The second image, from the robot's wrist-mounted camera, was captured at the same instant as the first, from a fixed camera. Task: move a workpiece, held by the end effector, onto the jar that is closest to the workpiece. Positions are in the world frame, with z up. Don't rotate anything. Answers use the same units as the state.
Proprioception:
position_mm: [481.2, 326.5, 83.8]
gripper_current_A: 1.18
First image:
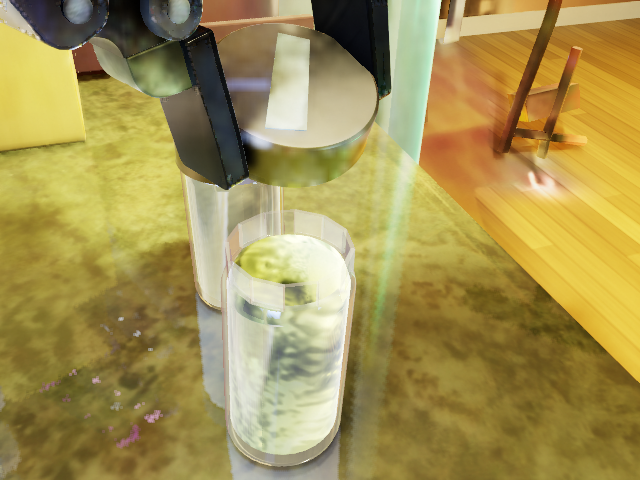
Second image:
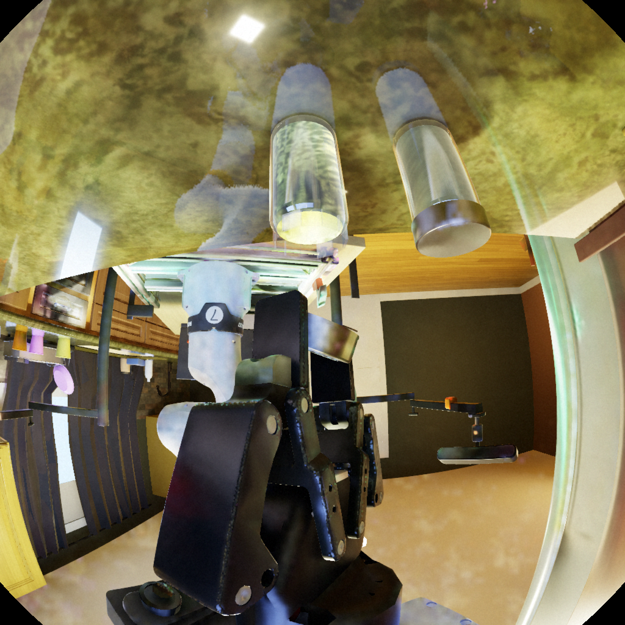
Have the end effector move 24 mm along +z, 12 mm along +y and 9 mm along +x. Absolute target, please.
[490.2, 338.5, 107.8]

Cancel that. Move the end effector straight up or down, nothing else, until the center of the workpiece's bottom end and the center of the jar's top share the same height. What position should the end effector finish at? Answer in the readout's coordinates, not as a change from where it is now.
[481.2, 326.5, 42.2]
